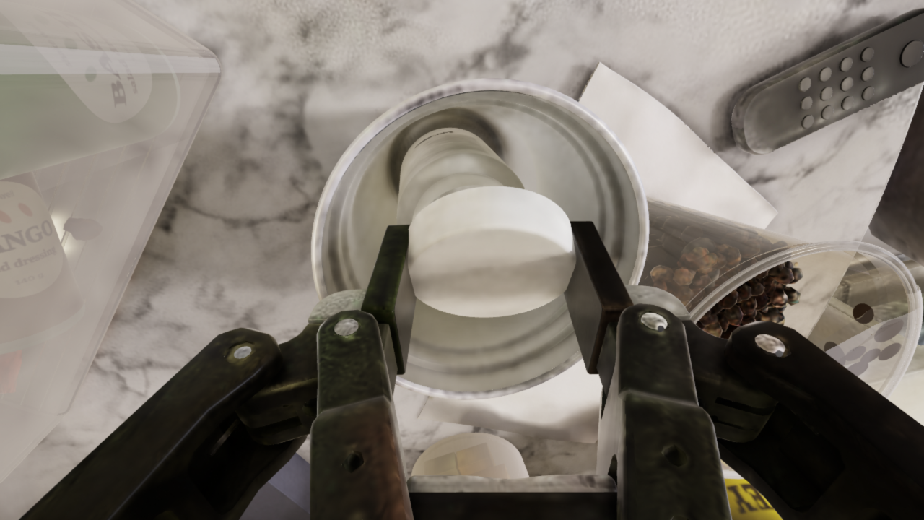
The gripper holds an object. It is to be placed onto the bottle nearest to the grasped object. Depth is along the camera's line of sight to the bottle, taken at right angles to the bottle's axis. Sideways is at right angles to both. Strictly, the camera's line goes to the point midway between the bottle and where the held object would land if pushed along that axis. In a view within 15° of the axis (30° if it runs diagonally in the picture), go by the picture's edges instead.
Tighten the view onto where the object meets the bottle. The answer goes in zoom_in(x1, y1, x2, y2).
zoom_in(330, 80, 630, 380)
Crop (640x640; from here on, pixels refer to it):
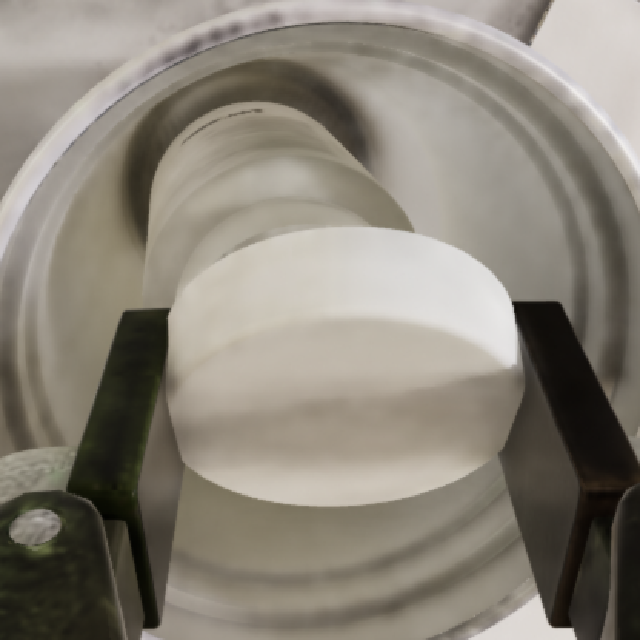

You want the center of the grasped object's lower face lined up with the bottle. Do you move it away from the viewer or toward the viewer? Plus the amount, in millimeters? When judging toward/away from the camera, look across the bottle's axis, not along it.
Away, 7.4 mm

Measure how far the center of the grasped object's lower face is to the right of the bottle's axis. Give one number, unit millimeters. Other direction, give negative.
4.9

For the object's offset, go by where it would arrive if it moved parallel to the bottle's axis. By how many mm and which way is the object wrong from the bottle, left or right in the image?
4.9 mm right

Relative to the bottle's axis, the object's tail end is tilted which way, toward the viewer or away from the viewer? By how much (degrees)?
Away, 28.2 degrees

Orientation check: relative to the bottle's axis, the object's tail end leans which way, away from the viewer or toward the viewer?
Away

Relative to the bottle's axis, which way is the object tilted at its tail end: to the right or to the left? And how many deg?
Left, 14.8 degrees
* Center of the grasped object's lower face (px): (337, 345)
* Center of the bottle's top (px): (303, 350)
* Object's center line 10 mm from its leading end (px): (341, 408)
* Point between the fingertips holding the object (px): (337, 358)
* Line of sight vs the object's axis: 53.6 degrees
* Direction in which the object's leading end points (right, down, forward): [-0.02, -0.83, 0.56]
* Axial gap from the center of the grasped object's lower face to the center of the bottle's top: 19.6 mm
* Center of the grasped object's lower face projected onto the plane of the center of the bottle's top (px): (316, 298)
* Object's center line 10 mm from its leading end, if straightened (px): (351, 375)
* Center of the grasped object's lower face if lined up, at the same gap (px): (322, 403)
